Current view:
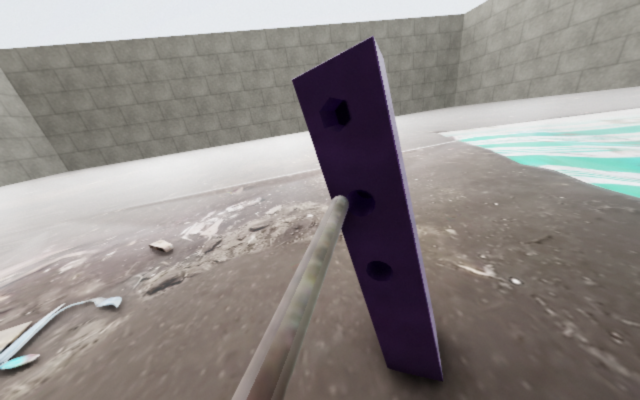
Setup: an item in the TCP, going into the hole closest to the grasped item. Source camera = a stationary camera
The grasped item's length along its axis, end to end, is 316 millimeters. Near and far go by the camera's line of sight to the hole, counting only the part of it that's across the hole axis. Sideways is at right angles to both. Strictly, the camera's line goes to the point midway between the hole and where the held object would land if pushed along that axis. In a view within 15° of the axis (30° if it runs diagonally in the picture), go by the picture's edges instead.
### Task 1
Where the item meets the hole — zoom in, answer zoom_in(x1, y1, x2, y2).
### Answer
zoom_in(300, 160, 410, 270)
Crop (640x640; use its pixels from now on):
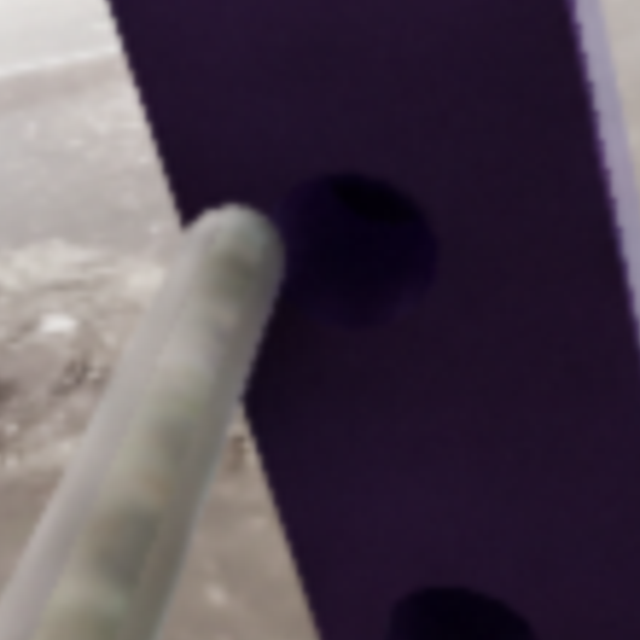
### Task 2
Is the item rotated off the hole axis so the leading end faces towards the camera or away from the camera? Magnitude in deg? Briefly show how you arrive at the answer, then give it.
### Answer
If it were straight, the item would be seen about 30° from end-on
It's seen about 32° from end-on
Its tail end leans 32 - 30 = 2° away from the camera, so its leading end points towards the camera
Answer: 2° towards
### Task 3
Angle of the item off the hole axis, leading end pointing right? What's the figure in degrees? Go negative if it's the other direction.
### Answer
-6
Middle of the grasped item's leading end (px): (239, 238)
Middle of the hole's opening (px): (348, 253)
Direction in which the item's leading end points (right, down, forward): [0.28, -0.50, 0.82]
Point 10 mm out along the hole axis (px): (319, 319)
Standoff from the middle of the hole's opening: 2.3 mm
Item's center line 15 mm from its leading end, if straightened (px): (172, 340)
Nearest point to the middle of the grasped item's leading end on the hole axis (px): (342, 267)
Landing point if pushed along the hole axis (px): (247, 226)
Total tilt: 7°
